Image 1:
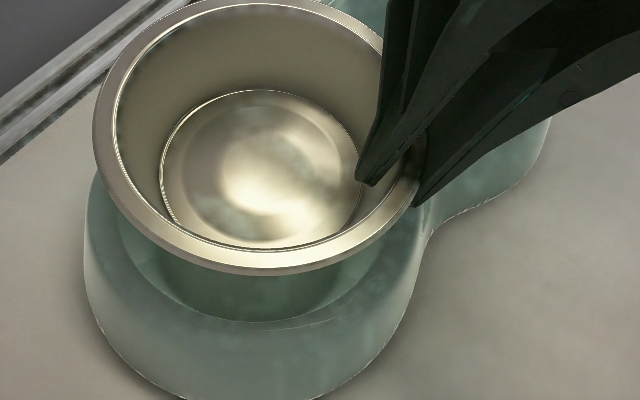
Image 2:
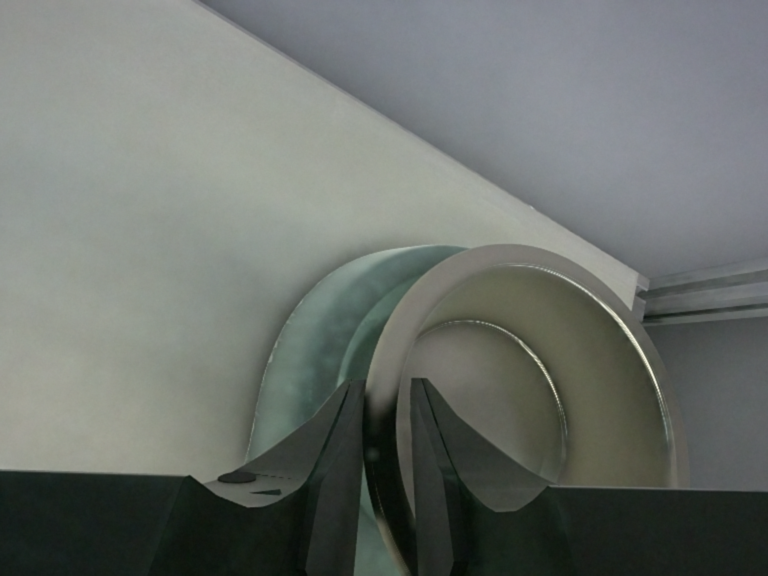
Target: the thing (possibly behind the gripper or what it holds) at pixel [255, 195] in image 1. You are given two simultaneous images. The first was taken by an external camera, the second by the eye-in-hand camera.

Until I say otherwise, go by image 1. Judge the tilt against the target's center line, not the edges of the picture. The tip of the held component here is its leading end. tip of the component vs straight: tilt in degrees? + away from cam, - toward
+7°
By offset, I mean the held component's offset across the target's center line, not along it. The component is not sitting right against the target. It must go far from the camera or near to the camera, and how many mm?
Near to the camera, by 8.3 mm.
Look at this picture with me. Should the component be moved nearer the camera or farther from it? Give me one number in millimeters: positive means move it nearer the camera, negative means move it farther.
+8.3 mm
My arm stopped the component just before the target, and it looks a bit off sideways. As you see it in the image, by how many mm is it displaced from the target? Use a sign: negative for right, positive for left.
-2.6 mm
